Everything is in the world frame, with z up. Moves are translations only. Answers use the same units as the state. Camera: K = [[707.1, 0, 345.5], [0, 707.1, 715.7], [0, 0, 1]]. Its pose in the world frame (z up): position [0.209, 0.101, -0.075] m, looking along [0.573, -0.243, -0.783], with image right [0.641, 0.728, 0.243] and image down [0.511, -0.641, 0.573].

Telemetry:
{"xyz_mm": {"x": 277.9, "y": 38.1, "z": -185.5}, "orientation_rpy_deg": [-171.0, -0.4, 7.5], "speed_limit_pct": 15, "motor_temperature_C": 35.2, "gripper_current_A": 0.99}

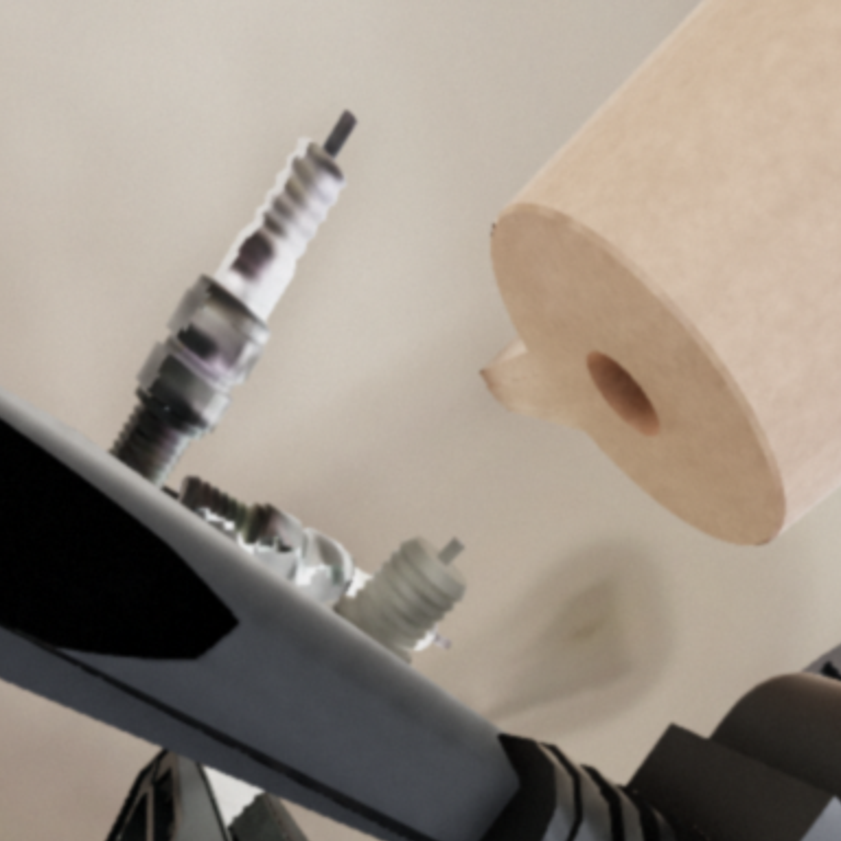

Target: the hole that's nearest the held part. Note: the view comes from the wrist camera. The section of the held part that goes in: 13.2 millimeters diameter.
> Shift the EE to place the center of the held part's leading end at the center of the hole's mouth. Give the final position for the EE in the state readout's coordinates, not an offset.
{"x": 278.9, "y": 68.1, "z": -186.8}
